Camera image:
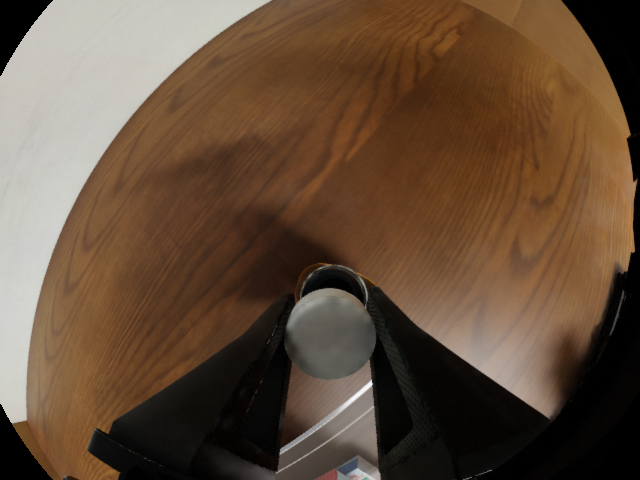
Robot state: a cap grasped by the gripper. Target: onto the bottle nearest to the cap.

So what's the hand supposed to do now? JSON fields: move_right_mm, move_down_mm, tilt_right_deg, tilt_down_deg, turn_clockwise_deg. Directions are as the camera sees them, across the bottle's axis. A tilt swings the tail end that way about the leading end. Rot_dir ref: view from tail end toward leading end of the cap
{"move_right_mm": 0.8, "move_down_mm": -10.6, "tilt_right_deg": -6, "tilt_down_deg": -9, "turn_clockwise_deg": 0}

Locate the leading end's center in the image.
(329, 328)

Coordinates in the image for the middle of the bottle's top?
(332, 299)

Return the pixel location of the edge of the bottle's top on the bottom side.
(332, 331)

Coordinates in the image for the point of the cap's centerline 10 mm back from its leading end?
(330, 337)

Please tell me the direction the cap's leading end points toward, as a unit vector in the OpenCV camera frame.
[0.01, 0.04, 1.00]

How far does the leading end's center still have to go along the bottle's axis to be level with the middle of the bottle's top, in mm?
Can't tell exactly from nearly end-on: about 0 to 6 mm. A look from the side would help.

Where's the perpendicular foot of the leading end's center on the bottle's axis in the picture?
(331, 300)

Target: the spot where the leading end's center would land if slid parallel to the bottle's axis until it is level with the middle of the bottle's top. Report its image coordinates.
(330, 326)
